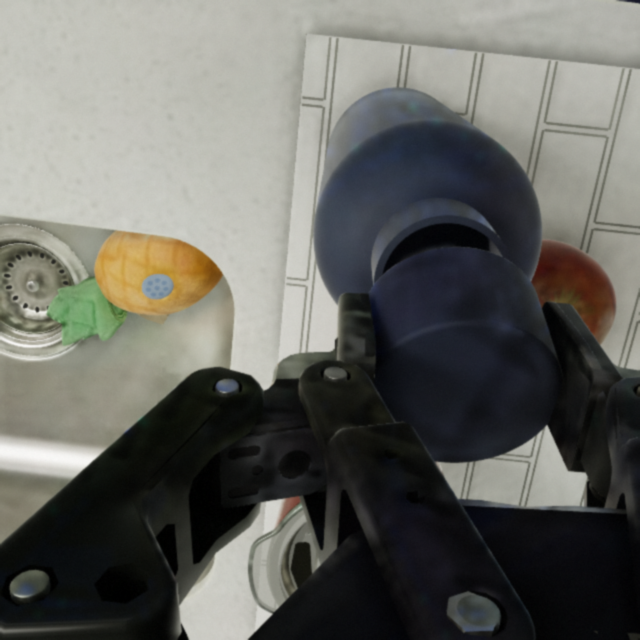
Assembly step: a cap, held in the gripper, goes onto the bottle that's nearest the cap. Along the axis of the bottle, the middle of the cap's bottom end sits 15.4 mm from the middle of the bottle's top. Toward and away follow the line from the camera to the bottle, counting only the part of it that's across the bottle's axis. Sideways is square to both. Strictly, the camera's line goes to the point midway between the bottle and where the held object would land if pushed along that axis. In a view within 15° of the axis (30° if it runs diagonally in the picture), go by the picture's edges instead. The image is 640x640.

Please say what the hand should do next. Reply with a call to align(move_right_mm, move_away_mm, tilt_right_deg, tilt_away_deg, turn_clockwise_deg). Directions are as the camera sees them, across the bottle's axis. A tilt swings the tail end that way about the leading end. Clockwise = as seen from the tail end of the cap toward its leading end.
align(1.9, -3.0, 7, -16, 0)
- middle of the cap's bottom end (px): (448, 318)
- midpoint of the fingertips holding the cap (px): (449, 331)
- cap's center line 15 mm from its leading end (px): (455, 360)
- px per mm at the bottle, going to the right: 3.9
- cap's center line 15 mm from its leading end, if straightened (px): (457, 343)
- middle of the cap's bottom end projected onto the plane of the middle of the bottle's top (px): (440, 297)
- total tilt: 18°
